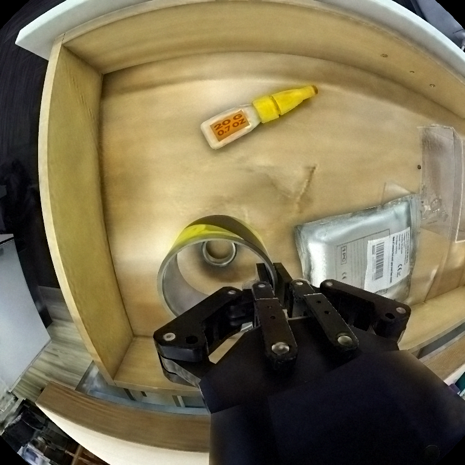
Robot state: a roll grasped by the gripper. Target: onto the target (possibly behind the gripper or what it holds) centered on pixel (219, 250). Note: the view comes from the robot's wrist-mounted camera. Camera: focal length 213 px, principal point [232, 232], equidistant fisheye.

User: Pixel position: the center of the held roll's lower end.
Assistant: [219, 261]
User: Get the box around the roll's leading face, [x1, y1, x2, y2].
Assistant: [172, 214, 266, 299]
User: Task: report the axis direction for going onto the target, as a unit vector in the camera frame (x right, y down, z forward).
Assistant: [-0.03, -0.25, 0.97]
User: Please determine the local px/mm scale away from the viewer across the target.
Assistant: 1.0
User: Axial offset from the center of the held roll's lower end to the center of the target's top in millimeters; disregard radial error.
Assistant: Unclear from this far: roughly 3 to 25 mm. A closer look would help.
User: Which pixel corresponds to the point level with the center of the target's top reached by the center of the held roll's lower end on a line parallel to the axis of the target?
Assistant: [219, 256]
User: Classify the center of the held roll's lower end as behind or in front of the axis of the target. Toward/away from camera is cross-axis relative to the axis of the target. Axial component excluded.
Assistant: Behind
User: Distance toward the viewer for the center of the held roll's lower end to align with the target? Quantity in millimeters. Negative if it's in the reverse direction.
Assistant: 6
